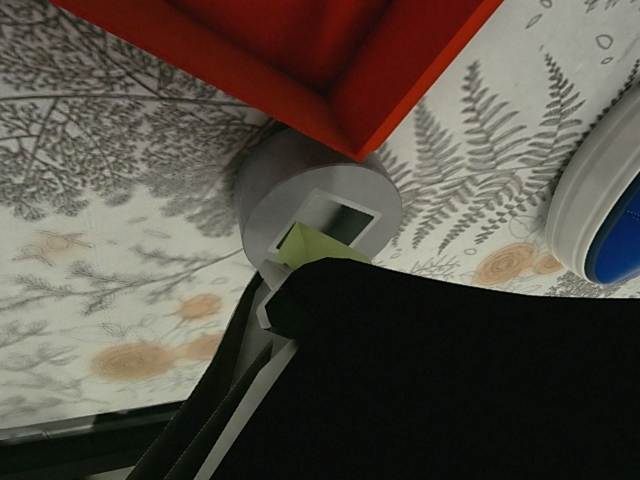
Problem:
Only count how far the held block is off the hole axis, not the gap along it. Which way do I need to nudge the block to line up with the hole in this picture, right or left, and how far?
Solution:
Right, 8 mm
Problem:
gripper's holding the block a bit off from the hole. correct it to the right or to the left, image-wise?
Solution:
to the right
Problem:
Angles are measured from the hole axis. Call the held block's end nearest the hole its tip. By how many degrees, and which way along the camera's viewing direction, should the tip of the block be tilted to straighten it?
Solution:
23° toward the camera
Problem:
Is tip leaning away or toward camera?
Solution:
away
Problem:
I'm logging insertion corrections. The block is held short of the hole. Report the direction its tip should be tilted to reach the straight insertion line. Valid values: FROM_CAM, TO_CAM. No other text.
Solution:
TO_CAM
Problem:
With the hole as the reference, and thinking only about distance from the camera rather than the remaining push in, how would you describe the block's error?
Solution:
Closer to the camera than the target
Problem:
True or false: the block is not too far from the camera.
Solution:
True
